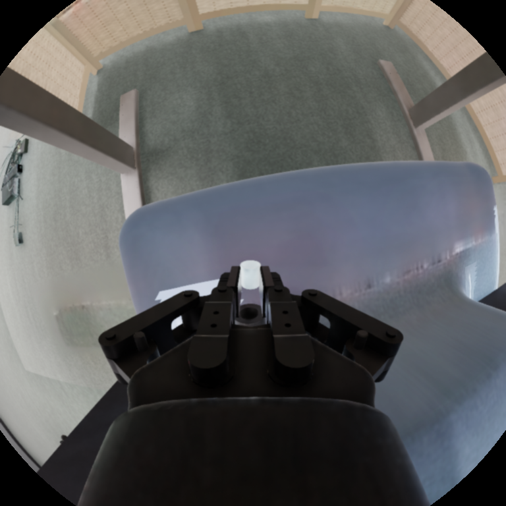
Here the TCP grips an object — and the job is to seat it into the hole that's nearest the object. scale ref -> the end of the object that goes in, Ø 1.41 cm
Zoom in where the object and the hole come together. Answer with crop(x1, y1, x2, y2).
crop(210, 240, 310, 340)
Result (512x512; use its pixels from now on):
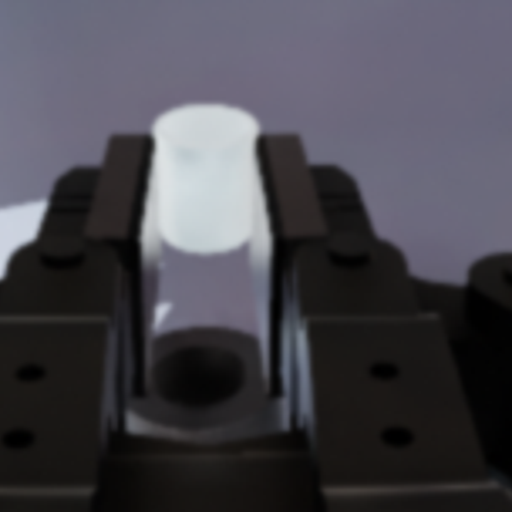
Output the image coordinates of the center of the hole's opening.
(198, 375)
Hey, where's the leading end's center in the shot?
(206, 232)
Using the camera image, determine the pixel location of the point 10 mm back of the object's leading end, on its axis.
(206, 172)
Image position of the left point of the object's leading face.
(159, 233)
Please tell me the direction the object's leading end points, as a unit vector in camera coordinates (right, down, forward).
[0.00, 0.93, 0.37]
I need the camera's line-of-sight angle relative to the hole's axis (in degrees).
51
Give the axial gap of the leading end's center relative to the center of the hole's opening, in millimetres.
24.2
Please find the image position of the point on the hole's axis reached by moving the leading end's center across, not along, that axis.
(186, 245)
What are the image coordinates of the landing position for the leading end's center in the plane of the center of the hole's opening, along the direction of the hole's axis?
(217, 360)
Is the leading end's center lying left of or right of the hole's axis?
Right
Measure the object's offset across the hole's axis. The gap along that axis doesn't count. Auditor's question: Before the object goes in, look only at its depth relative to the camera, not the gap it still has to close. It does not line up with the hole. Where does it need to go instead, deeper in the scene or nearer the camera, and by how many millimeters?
Nearer the camera, 3.4 mm
